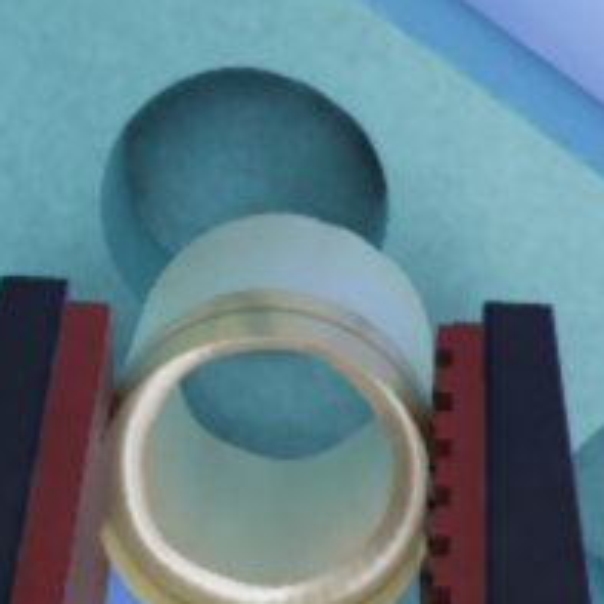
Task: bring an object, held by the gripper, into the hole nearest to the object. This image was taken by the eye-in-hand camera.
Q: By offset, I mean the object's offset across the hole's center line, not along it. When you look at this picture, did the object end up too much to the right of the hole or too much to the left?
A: right

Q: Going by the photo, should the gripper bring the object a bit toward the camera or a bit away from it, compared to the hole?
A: A bit toward the camera, 8 mm.

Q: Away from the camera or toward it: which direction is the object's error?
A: Away from the camera.
